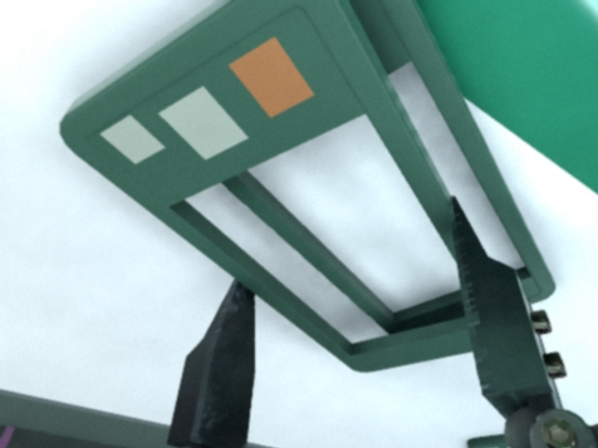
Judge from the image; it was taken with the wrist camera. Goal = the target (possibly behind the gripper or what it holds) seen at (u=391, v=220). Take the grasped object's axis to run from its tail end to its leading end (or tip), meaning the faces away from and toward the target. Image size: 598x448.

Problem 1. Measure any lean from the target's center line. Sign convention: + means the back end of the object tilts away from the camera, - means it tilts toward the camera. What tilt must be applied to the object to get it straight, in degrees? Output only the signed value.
-3

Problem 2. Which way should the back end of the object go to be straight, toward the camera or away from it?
Toward the camera, by 3°.

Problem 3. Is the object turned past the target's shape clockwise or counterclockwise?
clockwise

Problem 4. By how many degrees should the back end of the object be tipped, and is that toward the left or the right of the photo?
2°, toward the right.

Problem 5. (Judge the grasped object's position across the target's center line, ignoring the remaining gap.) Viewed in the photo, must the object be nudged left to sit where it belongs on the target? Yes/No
No

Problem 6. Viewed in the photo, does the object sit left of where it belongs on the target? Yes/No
Yes
